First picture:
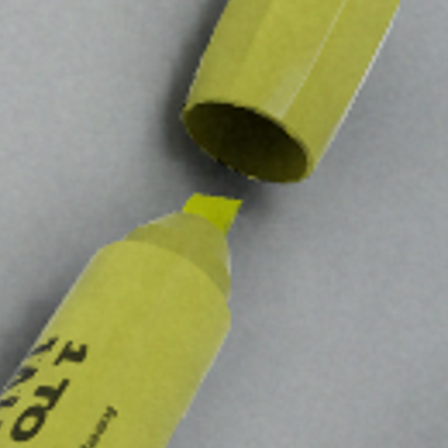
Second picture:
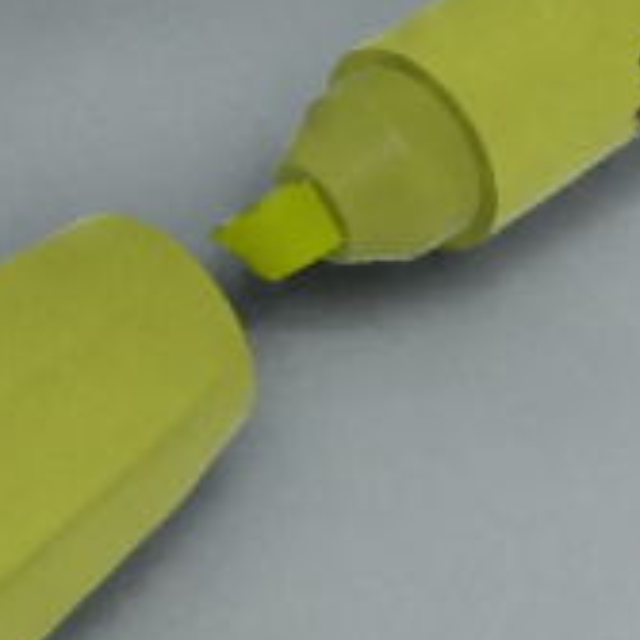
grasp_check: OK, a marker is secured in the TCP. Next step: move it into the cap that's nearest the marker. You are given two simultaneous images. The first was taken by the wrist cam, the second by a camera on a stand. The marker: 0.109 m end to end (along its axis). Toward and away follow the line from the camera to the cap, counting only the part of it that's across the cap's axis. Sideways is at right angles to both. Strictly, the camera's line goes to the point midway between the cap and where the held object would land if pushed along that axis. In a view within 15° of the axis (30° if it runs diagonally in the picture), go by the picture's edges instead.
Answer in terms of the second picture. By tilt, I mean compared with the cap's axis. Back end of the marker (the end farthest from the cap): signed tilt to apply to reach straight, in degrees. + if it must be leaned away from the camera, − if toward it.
14°
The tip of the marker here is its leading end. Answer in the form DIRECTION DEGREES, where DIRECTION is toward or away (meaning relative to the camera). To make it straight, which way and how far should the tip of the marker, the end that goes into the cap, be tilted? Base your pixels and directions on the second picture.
toward 14
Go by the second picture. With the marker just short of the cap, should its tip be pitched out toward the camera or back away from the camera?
Out toward the camera
